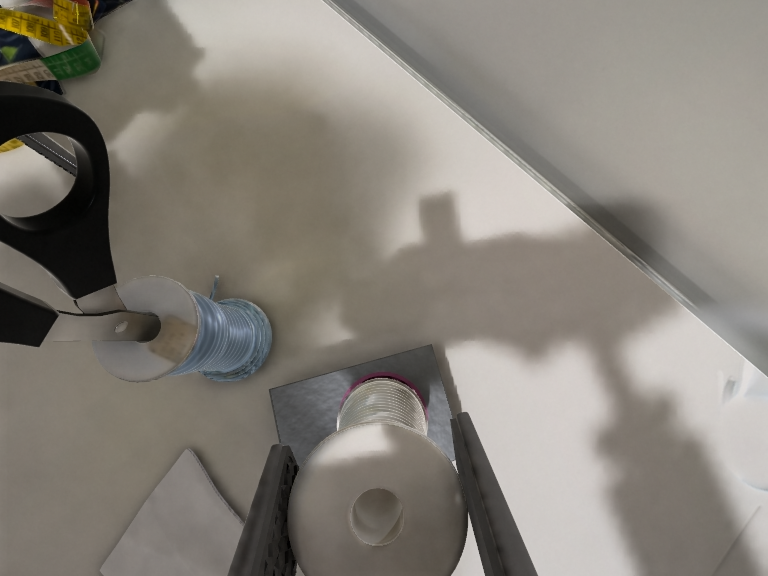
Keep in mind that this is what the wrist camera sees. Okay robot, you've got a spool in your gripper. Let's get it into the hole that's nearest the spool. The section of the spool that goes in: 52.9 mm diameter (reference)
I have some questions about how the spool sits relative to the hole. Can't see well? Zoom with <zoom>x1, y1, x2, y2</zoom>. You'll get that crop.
<zoom>250, 346, 480, 576</zoom>
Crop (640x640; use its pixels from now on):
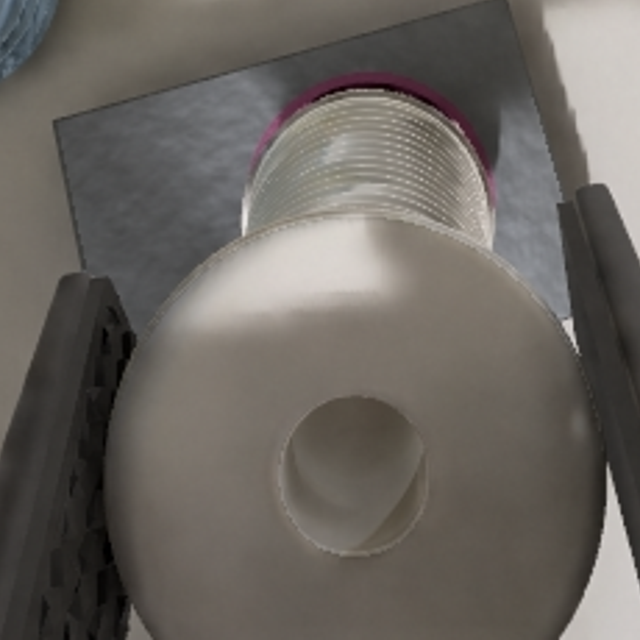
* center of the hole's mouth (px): [370, 200]
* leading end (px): [367, 217]
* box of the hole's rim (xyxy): [256, 82, 484, 323]
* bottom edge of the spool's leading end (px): [367, 350]
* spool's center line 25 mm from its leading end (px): [366, 252]
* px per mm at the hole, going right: 4.2
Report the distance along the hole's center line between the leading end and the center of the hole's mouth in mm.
Unclear when looking along the axis: probably 20 to 46 mm. A side view would settle it.
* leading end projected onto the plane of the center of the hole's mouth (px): [368, 197]
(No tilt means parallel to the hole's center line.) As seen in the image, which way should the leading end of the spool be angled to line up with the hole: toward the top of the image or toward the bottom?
bottom
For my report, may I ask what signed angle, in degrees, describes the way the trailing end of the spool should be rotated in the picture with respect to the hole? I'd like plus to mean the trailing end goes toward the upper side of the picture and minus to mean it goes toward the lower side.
+4.7°
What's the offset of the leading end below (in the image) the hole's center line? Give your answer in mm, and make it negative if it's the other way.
-1
